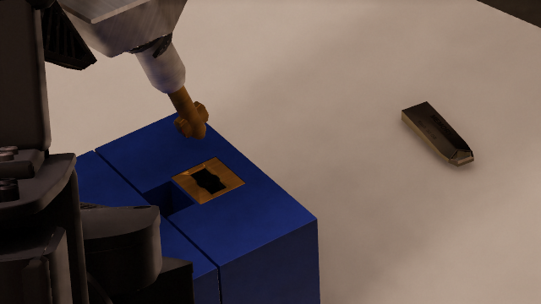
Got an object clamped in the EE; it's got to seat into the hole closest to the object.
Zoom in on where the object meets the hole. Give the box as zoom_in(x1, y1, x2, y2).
zoom_in(110, 40, 300, 230)
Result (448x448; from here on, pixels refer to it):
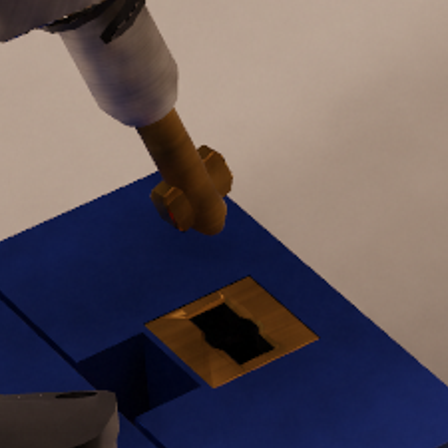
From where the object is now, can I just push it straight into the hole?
No. Swing the object's rear end 18 degrees right and 5 degrees to the far side, pivoting on its bottom. Shift the object 0.1 cm right and 0.5 cm to the near side. Then push it straight in.
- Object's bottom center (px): [214, 228]
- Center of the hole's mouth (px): [231, 331]
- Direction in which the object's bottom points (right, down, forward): [0.34, 0.67, 0.66]
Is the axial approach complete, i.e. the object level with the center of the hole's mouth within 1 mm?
No
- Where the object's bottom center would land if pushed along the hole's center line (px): [220, 308]
